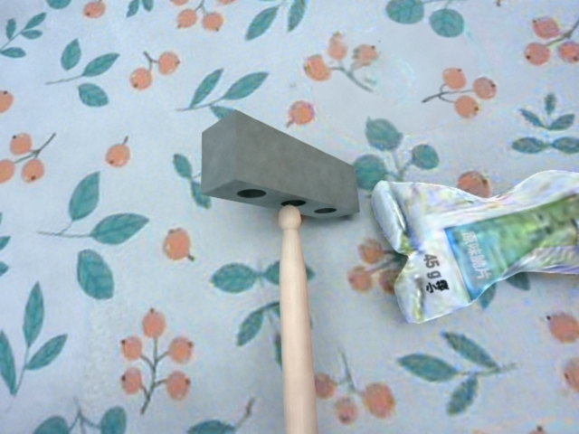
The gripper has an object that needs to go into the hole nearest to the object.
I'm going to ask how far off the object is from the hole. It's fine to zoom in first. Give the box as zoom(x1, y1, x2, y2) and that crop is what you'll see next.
zoom(210, 160, 350, 300)
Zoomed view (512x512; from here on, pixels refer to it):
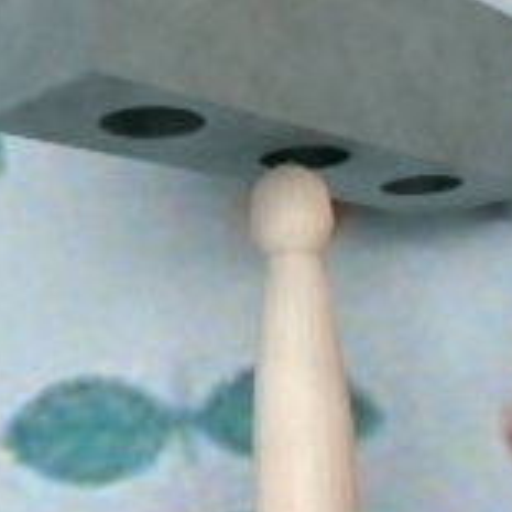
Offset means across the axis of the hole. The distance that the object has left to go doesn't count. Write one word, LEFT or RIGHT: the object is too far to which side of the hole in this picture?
LEFT
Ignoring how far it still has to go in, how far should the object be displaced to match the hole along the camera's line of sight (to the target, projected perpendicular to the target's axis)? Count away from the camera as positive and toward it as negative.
+6.3 mm
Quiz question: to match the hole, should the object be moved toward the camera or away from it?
Away from it
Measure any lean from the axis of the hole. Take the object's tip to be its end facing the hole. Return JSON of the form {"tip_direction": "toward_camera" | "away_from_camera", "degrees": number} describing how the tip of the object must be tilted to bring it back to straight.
{"tip_direction": "toward_camera", "degrees": 5}
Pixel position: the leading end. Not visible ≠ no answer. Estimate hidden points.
(287, 166)
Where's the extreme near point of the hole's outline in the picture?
(304, 146)
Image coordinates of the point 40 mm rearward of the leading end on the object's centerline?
(301, 408)
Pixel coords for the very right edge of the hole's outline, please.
(351, 155)
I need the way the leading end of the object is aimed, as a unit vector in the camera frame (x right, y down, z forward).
[-0.05, -0.95, 0.30]
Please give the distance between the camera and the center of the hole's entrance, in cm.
18.4 cm
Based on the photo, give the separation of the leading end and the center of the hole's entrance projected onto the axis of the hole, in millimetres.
2.8 mm
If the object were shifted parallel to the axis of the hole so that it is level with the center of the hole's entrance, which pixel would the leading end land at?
(287, 149)
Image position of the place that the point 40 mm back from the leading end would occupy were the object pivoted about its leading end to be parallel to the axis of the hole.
(301, 410)
